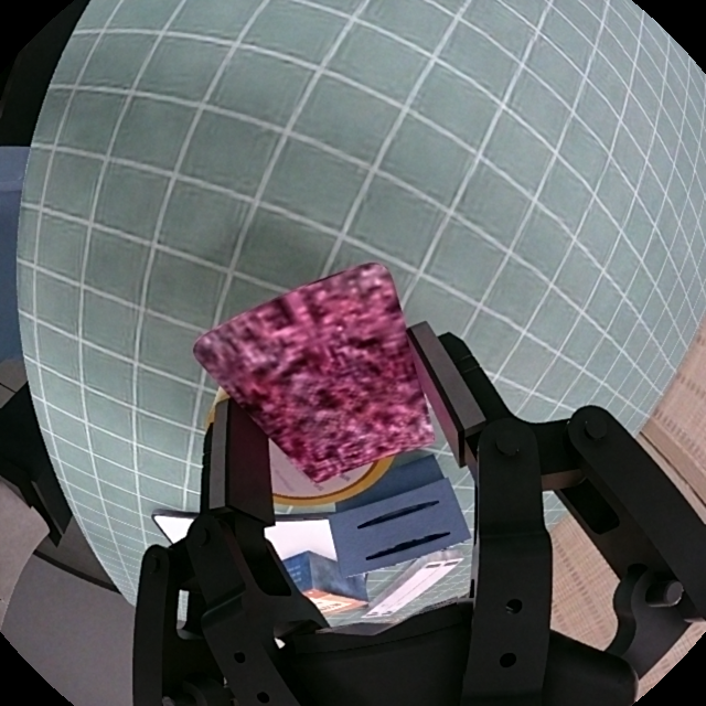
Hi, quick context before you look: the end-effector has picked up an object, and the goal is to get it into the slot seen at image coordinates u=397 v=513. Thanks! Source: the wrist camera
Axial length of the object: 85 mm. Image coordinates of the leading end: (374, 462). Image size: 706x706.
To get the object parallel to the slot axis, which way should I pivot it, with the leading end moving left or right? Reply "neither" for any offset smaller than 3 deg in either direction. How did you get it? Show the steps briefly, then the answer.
Leading end at (374, 462)
50 mm back along its center line: (330, 392)
If it were straight, that would be at (341, 411)
The difference has a component of 12.2 px left
At about 3.21 px/mm, that's 12.2 / 3.21 = 3.8 mm
Its back end leans asin(3.8 / 50) = 4° that way, so its leading end points right
Final answer: left
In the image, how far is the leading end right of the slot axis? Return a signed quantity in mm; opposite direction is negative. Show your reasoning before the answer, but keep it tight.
Leading end at (374, 462), slot at (397, 513)
Gap along the axis ≈ 82.2 mm
Pushed straight in, it lands at (398, 498)
Its miss has a component of 1.3 px right
Scale that way ≈ 1.5 px/mm
Offset = 1.3 / 1.5 = 0.9 mm
Final answer: 0.9
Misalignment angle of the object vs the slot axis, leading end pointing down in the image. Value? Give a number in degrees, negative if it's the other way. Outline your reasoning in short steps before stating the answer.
Leading end at (374, 462)
50 mm back along its center line: (330, 392)
If it were straight, that would be at (341, 411)
The difference has a component of 21.6 px up in the image
At about 2.9 px/mm, that's 21.6 / 2.9 = 7.4 mm
Its back end leans asin(7.4 / 50) = 9° that way, so its leading end points down in the image
Final answer: 9
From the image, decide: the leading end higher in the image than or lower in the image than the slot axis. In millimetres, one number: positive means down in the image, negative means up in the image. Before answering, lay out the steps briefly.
Leading end at (374, 462), slot at (397, 513)
Gap along the axis ≈ 82.2 mm
Pushed straight in, it lands at (398, 498)
Its miss has a component of 15.6 px up in the image
Scale that way ≈ 1.43 px/mm
Offset = 15.6 / 1.43 = 10.9 mm
Final answer: -10.9
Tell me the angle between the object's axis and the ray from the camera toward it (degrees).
30
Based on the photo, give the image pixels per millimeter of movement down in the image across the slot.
1.4
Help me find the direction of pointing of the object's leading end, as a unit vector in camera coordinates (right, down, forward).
[0.32, 0.70, 0.64]
